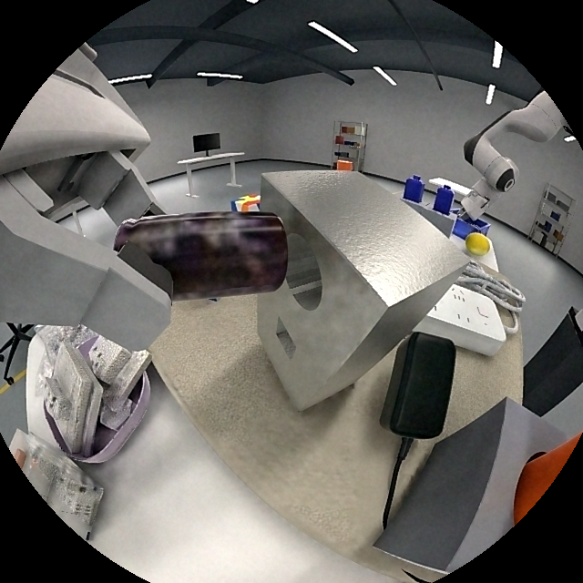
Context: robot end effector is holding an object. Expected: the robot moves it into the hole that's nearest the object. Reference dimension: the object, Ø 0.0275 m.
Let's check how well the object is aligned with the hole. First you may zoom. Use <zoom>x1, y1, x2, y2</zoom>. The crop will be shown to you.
<zoom>110, 140, 410, 440</zoom>
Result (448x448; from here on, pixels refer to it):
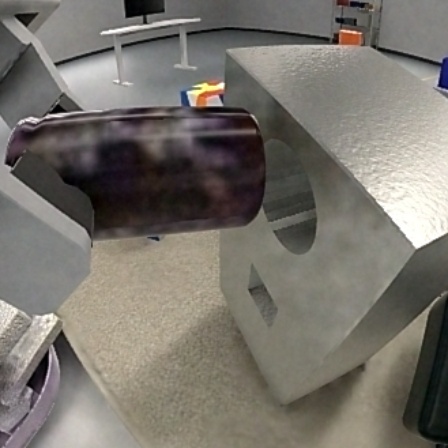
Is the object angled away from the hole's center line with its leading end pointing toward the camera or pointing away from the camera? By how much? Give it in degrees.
0°
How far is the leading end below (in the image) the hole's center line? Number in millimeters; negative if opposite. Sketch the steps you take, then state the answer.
Leading end at (245, 166), hole at (282, 198)
Gap along the axis ≈ 7.6 mm
Pushed straight in, it lands at (274, 160)
Its miss has a component of 38.9 px up in the image
Scale that way ≈ 4.15 px/mm
Offset = 38.9 / 4.15 = 9.4 mm
Answer: -9.4
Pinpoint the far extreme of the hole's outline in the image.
(260, 200)
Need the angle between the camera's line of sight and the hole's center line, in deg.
65°
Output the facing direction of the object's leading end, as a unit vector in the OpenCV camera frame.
[0.92, -0.09, 0.39]
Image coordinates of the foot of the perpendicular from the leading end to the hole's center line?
(254, 206)
